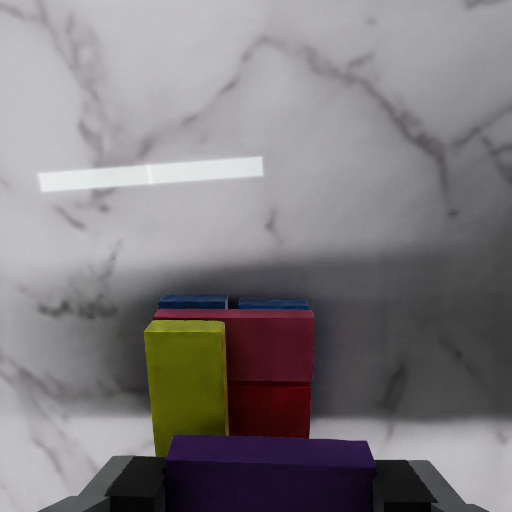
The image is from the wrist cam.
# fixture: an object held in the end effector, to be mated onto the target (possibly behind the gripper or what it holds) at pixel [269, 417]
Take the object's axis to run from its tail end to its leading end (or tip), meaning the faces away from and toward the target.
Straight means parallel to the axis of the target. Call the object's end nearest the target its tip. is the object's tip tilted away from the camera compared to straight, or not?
no
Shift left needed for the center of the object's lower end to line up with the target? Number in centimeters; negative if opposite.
0.0
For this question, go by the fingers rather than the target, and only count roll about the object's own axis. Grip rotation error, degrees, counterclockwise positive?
-2°
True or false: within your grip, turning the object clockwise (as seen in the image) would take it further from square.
True
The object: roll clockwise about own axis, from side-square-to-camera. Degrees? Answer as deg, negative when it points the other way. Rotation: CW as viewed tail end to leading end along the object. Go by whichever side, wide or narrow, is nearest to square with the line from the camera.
1
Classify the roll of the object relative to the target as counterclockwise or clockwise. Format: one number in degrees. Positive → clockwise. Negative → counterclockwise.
1
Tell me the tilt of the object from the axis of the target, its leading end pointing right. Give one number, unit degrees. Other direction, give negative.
0
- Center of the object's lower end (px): [268, 469]
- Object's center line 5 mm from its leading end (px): [268, 490]
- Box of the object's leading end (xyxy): [172, 432, 368, 504]
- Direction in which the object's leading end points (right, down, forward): [0.03, -0.30, 0.95]
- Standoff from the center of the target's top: 1.8 cm
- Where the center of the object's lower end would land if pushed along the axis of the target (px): [268, 416]
